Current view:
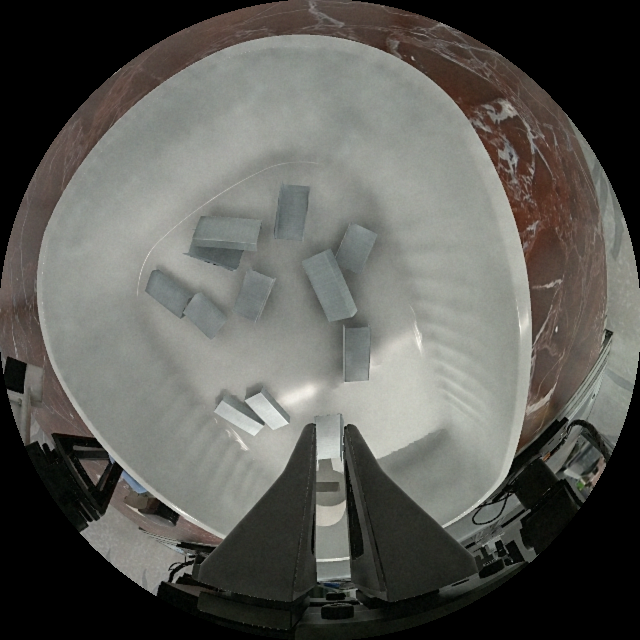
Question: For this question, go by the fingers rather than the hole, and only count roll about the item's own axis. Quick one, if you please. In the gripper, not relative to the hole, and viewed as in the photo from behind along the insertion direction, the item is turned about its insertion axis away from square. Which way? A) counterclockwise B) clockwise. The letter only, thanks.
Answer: A
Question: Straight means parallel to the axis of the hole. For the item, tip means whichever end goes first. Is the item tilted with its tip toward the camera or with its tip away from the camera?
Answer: It's tilted 4° with its tip toward the camera.
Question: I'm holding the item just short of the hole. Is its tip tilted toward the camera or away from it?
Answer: Toward the camera.
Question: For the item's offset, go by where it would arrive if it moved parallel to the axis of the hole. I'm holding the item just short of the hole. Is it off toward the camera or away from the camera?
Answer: It's off away from the camera.
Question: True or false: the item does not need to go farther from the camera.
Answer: True
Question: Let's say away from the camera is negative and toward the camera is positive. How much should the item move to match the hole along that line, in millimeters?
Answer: +6.5 mm
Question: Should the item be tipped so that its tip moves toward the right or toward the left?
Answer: Its tip should move toward the left.
